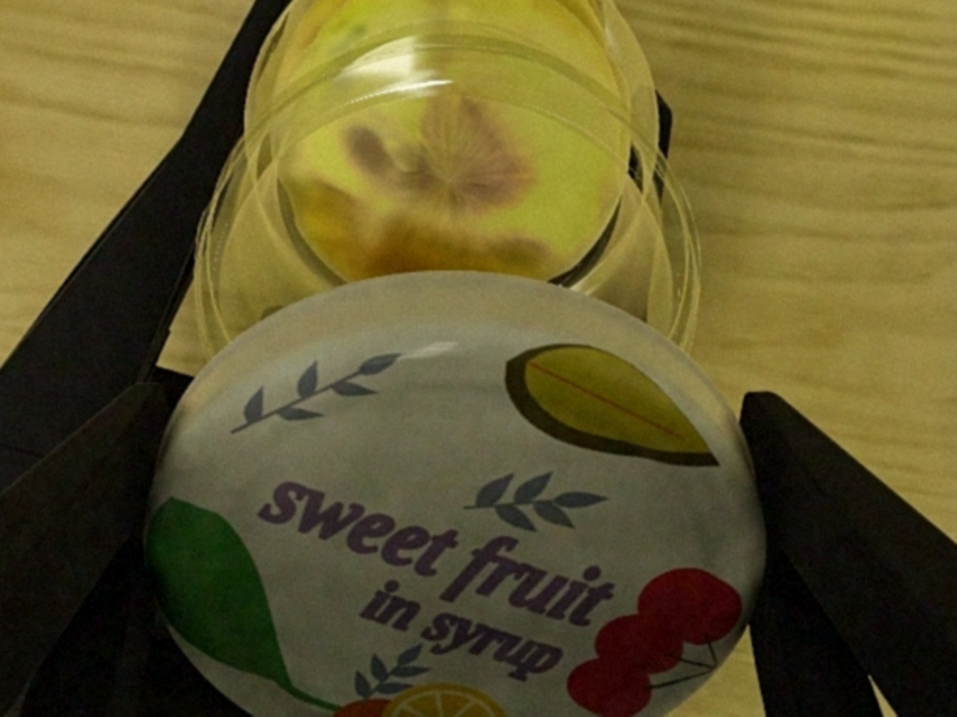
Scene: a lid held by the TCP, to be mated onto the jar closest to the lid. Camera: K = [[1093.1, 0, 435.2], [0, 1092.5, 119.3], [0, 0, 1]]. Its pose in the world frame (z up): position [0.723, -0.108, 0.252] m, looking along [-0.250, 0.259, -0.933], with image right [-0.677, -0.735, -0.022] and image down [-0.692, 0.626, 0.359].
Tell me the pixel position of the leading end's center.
x=453, y=514
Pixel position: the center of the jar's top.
x=445, y=315
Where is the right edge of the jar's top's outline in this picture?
x=700, y=320
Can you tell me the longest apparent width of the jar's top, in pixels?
509 px
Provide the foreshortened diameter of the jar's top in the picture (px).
440 px
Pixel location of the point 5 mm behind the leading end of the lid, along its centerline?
x=452, y=554
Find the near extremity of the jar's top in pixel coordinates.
x=448, y=73
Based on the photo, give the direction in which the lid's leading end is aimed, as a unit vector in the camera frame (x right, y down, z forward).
[0.02, -0.45, 0.89]
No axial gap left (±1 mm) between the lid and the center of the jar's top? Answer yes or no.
no
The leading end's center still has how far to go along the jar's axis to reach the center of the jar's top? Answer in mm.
13 mm
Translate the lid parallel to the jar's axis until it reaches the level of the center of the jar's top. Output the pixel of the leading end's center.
x=454, y=434
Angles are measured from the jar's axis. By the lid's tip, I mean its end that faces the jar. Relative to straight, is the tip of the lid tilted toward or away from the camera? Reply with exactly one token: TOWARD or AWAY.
TOWARD
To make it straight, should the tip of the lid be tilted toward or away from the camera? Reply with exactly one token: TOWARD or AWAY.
AWAY
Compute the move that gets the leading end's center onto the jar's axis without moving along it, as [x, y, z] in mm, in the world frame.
[12.0, -9.6, 0.0]
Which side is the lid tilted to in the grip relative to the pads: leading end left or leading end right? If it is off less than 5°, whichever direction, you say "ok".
ok
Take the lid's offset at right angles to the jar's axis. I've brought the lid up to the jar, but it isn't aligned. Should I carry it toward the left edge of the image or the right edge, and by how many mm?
The left edge, 1 mm
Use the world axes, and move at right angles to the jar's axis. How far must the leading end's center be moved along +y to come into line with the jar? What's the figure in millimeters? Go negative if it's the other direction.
-10
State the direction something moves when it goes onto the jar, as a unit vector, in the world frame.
[0.00, 0.00, -1.00]
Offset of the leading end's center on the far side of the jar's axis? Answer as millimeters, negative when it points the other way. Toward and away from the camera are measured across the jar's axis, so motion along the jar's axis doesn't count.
15
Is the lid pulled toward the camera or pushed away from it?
pushed
